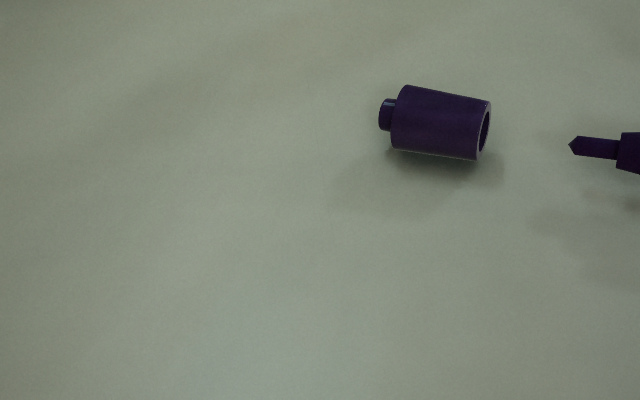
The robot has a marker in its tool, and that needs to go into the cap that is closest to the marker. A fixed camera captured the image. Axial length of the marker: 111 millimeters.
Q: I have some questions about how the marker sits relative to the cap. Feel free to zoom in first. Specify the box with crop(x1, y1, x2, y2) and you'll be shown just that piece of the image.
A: crop(420, 50, 640, 270)
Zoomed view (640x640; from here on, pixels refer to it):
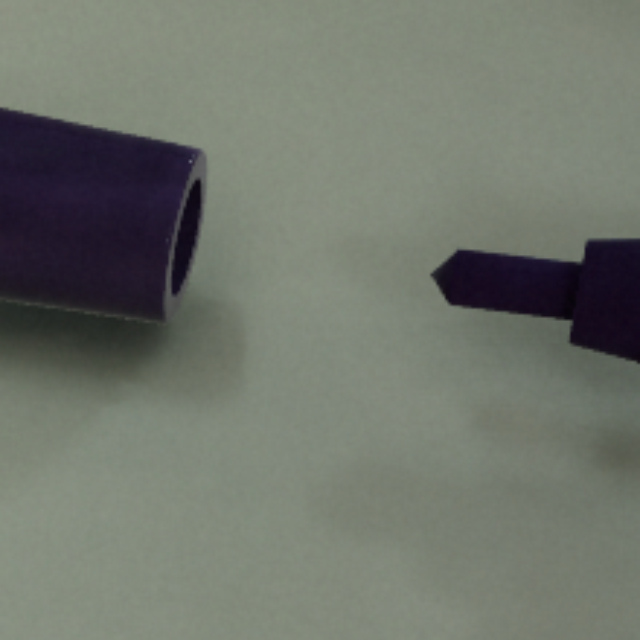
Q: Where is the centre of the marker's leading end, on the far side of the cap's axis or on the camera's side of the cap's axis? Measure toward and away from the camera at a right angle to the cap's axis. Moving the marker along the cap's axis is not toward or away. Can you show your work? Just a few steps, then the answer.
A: Leading end at (430, 274), cap at (186, 237)
Gap along the axis ≈ 21.9 mm
Pushed straight in, it lands at (182, 231)
Its miss has a component of 4.9 px towards the camera
Scale that way ≈ 1.68 px/mm
Offset = 4.9 / 1.68 = 2.9 mm
Answer: camera's side
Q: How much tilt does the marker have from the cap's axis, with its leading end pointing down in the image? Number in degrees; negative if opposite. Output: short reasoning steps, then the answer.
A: Leading end at (430, 274)
10 mm back along its center line: (552, 288)
If it were straight, that would be at (551, 295)
The difference has a component of 6.6 px up in the image
At about 11.74 px/mm, that's 6.6 / 11.74 = 0.6 mm
Its tail end leans asin(0.6 / 10) = 3° that way, so its leading end points down in the image
Answer: 3
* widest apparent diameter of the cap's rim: 120 px
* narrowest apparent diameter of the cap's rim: 18 px
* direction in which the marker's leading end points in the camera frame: [-0.90, -0.16, 0.40]
